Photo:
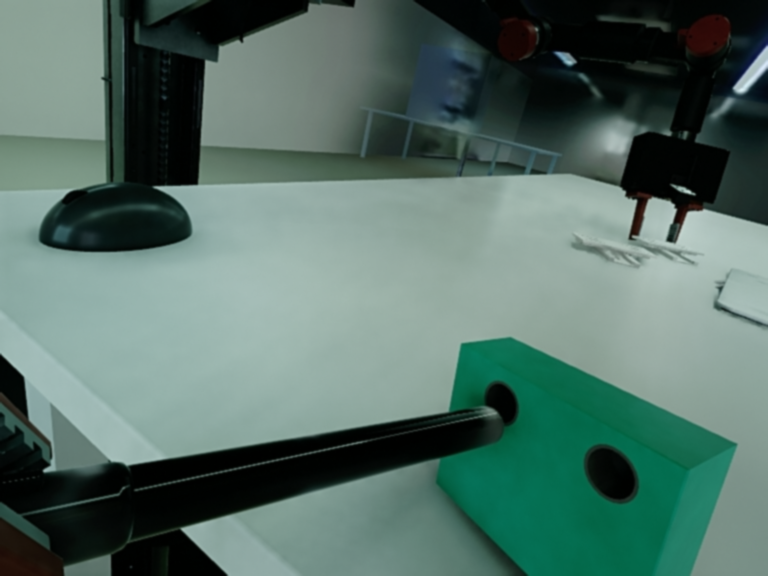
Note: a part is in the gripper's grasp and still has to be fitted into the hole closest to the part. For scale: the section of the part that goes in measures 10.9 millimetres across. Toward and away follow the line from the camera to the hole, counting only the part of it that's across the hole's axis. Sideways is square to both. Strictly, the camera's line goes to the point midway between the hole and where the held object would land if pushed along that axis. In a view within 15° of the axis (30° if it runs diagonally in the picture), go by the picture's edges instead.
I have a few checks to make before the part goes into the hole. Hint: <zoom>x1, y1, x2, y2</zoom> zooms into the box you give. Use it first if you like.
<zoom>350, 310, 550, 510</zoom>
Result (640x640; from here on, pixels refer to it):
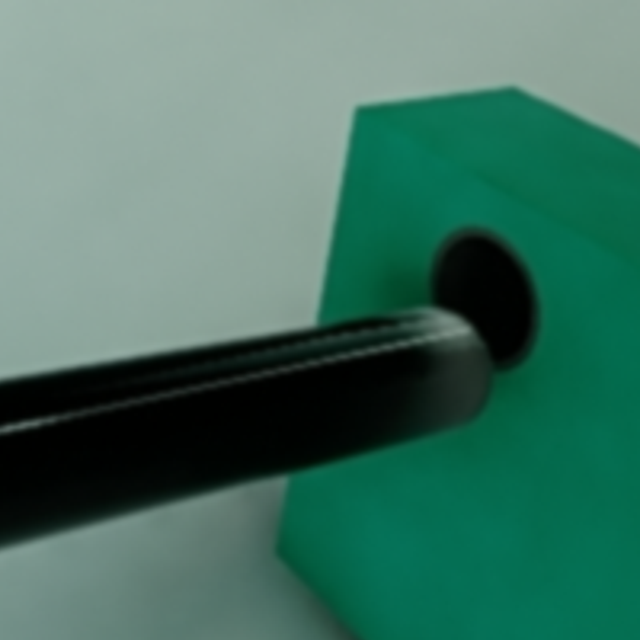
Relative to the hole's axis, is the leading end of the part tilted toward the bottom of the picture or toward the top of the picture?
Down
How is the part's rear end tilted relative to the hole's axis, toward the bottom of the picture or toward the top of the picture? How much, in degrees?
Up, 2°
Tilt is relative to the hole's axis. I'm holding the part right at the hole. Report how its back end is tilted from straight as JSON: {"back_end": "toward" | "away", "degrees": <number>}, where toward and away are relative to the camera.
{"back_end": "toward", "degrees": 10}
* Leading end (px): (450, 365)
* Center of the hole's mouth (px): (482, 298)
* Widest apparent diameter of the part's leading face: 123 px
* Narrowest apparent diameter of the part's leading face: 94 px
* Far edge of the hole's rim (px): (441, 309)
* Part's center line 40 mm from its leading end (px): (134, 434)
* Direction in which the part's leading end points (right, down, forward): [0.74, 0.08, 0.66]
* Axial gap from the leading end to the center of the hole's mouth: 6.4 mm
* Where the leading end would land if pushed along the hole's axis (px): (498, 352)
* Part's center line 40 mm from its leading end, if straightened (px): (83, 465)
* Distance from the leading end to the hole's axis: 5.1 mm
